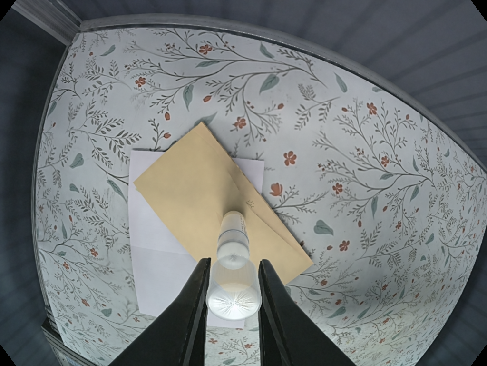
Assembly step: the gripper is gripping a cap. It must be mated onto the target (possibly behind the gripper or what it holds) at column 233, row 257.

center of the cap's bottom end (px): (233, 274)
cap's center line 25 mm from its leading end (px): (233, 303)
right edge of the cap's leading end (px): (257, 274)
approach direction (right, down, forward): [-0.04, -0.08, 1.00]
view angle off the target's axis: 26 degrees
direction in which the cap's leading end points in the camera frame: [-0.04, -0.12, 0.99]
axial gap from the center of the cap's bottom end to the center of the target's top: 27.3 mm
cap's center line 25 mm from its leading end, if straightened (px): (233, 301)
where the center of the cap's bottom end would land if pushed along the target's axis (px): (233, 254)
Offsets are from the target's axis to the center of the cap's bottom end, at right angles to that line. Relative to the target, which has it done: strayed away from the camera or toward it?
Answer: toward
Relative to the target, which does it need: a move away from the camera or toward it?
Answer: away
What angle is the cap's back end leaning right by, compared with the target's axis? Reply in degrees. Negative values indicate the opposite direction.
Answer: 0
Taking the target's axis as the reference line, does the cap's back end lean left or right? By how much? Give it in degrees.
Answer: 0 degrees
